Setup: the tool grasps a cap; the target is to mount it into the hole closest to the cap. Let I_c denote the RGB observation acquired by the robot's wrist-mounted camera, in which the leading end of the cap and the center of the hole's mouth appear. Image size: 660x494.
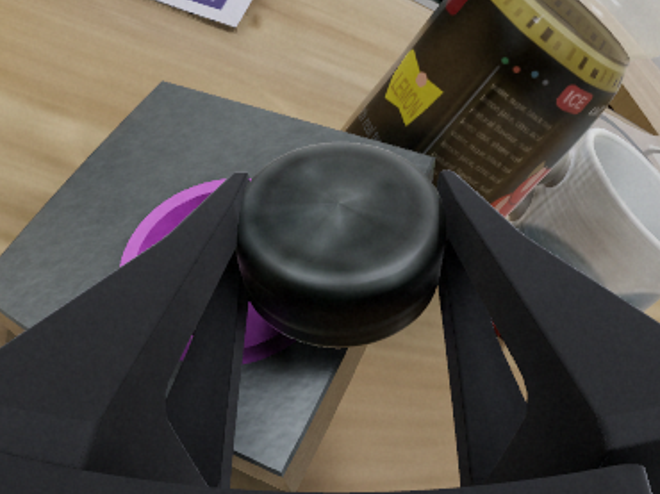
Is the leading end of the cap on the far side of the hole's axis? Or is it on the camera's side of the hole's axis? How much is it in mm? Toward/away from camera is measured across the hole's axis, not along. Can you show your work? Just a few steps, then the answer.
Leading end at (340, 263), hole at (225, 262)
Gap along the axis ≈ 10.8 mm
Pushed straight in, it lands at (341, 289)
Its miss has a component of 48.9 px towards the camera
Scale that way ≈ 3.62 px/mm
Offset = 48.9 / 3.62 = 13.5 mm
So: Camera's side, 13.5 mm
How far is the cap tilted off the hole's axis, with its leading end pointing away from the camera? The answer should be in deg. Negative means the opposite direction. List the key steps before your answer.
Leading end at (340, 263)
10 mm back along its center line: (339, 232)
If it were straight, that would be at (339, 235)
The difference has a component of 3.3 px away from the camera
At about 4.12 px/mm, that's 3.3 / 4.12 = 0.8 mm
Its rear end leans asin(0.8 / 10) = 5° that way, so its leading end points towards the camera
So: -5
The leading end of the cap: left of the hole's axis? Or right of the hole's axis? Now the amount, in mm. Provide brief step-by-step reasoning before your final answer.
Leading end at (340, 263), hole at (225, 262)
Gap along the axis ≈ 10.8 mm
Pushed straight in, it lands at (341, 289)
Its miss has a component of 108.4 px right
Scale that way ≈ 4.32 px/mm
Offset = 108.4 / 4.32 = 25.1 mm
So: Right, 25.1 mm
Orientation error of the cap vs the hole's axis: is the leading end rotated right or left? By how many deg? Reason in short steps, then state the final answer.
Leading end at (340, 263)
10 mm back along its center line: (339, 232)
If it were straight, that would be at (339, 235)
The difference has a component of 1.8 px right
At about 5.04 px/mm, that's 1.8 / 5.04 = 0.4 mm
Its rear end leans asin(0.4 / 10) = 2° that way, so its leading end points left
So: Left, 2 degrees
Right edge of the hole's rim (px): (321, 243)
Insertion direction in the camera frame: [0.03, 0.72, 0.69]
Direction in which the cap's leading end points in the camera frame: [0.01, 0.78, 0.63]
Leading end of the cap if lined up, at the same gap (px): (216, 235)
